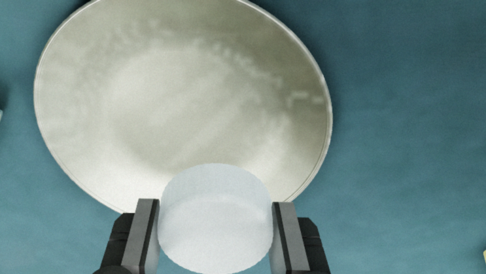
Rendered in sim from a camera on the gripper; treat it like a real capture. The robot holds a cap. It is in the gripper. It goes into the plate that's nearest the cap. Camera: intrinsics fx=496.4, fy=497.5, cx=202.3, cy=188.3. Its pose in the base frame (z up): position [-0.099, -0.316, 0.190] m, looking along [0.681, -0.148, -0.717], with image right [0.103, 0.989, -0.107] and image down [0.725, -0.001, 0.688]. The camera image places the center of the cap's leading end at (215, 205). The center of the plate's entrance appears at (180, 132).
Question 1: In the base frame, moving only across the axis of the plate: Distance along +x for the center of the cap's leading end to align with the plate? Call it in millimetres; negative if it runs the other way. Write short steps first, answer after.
Move right ≈ -19.2 mm, along [0.24, 0.97, 0.00]
Move farther from the camera ≈ 11.4 mm, along [0.97, -0.24, 0.00]
x: -19.2 × 0.24 + 11.4 × 0.97 = 6.4 mm
Answer: 6.4

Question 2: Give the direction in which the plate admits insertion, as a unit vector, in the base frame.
[0.00, 0.00, -1.00]

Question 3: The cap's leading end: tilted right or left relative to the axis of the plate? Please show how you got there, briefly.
Leading end at (215, 205)
10 mm back along its center line: (215, 225)
If it were straight, that would be at (213, 226)
The difference has a component of 1.6 px right
At about 2.89 px/mm, that's 1.6 / 2.89 = 0.6 mm
Its tail end leans asin(0.6 / 10) = 3° that way, so its leading end points left
Answer: left

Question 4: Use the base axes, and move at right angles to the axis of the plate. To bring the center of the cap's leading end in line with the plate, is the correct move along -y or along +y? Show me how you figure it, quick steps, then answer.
Move right ≈ -19.2 mm, along [0.24, 0.97, 0.00]
Move farther from the camera ≈ 11.4 mm, along [0.97, -0.24, 0.00]
y: -19.2 × 0.97 + 11.4 × -0.24 = -21.4 mm
Answer: -y

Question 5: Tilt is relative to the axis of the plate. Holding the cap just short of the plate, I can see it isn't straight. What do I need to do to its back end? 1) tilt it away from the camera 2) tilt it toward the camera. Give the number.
1

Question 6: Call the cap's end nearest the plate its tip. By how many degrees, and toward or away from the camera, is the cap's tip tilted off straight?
3 degrees, away from the camera.

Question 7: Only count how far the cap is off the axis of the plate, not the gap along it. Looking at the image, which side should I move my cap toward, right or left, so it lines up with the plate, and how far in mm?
Left, 19.2 mm

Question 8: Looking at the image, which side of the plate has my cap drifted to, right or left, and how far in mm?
Right, 19.2 mm

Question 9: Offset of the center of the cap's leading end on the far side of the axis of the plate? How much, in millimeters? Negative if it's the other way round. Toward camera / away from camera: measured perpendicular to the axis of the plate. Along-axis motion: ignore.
-11.4

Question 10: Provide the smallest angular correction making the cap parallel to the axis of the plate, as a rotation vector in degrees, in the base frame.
[4, 2, 0]

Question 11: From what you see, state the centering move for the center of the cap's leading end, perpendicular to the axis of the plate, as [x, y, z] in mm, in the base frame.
[6.4, -21.4, 0.0]

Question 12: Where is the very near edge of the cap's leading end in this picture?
(225, 163)

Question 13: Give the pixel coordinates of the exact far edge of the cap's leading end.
(207, 242)

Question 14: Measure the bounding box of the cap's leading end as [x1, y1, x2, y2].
[160, 162, 271, 243]

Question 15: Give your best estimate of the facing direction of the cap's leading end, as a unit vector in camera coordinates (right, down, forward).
[0.04, -0.66, 0.75]

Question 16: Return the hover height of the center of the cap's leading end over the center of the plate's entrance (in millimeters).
52.3 mm

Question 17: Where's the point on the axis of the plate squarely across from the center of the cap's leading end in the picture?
(160, 217)

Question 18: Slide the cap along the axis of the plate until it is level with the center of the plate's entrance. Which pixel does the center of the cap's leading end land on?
(226, 120)
